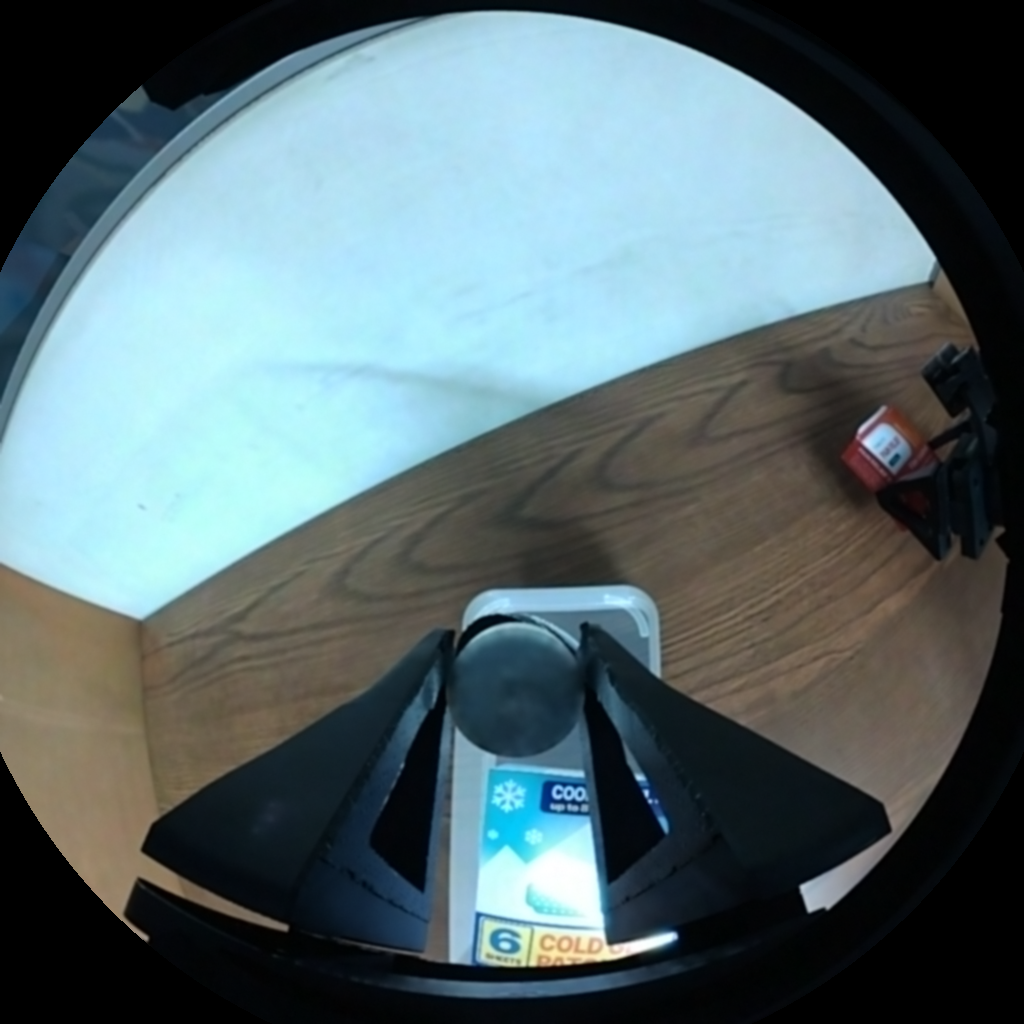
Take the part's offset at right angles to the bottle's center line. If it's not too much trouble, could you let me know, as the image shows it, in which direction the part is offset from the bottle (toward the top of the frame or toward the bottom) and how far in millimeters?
Toward the bottom of the frame, 6.4 mm
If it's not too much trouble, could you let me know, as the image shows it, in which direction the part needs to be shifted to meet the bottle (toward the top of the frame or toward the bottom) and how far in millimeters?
Toward the top of the frame, 6.4 mm
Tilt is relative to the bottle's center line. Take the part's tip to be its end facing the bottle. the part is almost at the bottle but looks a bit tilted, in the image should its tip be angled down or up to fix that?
its tip should be angled down.
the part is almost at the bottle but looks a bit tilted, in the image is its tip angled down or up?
its tip is angled up.
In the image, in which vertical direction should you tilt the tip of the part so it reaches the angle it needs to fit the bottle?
Down
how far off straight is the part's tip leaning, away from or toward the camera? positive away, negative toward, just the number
+16°
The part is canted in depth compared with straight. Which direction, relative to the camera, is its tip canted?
Away from the camera
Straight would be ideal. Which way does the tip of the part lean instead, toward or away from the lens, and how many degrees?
Away from the lens, 16°
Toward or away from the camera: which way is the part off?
Toward the camera
